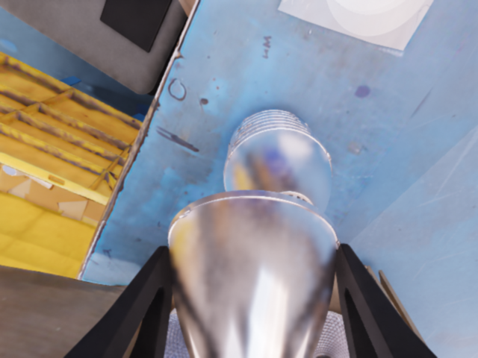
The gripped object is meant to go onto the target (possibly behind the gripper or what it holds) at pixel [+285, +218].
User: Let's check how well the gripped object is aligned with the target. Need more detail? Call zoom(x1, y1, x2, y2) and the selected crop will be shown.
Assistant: zoom(110, 68, 400, 358)
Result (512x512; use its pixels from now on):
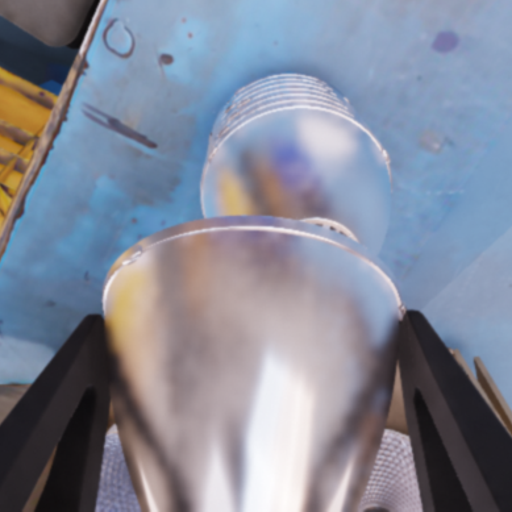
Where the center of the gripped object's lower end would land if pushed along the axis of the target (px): x=249, y=264
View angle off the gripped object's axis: 59 degrees
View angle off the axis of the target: 37 degrees

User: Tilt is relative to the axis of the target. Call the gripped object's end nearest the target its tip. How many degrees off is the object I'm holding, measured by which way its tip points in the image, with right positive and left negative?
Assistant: 3°

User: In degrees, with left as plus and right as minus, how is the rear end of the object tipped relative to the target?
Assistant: +3°
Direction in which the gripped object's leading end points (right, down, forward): [0.05, -0.69, 0.72]
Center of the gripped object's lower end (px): x=249, y=315
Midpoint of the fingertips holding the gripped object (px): x=248, y=322
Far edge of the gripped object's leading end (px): x=264, y=379
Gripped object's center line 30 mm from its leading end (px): x=246, y=450
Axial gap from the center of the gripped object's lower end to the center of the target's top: 0.0208 m

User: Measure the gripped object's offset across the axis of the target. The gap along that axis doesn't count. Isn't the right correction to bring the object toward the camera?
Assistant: No

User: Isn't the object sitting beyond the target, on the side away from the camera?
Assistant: No
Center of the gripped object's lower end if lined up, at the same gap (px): x=319, y=317
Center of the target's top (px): x=309, y=266

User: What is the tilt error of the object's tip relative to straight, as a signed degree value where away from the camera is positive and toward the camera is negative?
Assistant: -16°
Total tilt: 16 degrees
